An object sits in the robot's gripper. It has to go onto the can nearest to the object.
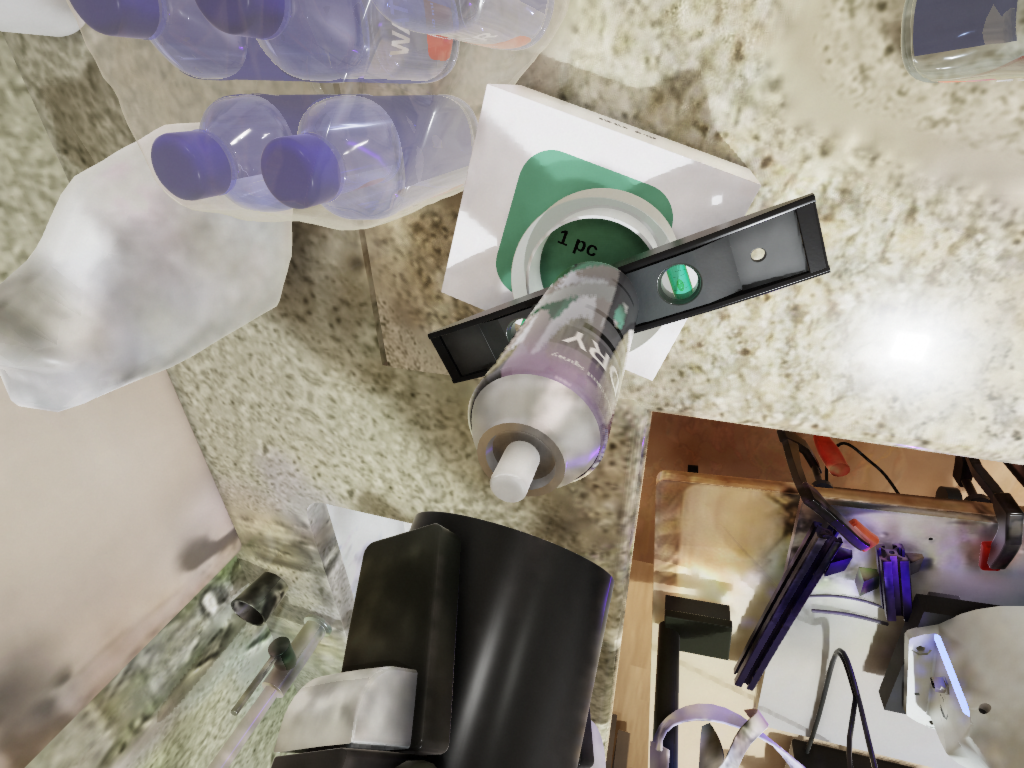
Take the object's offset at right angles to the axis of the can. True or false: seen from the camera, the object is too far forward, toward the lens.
True
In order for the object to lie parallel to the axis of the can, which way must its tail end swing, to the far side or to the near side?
Near side
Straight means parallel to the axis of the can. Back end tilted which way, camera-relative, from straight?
Away from the camera.
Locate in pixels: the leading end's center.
x=512, y=550
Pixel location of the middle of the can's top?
x=506, y=489
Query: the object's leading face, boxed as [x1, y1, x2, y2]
[416, 510, 614, 586]
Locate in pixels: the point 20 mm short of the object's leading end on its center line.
x=486, y=636
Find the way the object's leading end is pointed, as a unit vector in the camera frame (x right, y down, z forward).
[0.30, -0.83, 0.46]
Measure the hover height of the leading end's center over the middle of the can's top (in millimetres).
25 mm
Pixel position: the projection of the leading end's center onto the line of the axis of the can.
x=476, y=554
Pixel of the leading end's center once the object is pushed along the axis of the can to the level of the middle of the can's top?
x=538, y=484
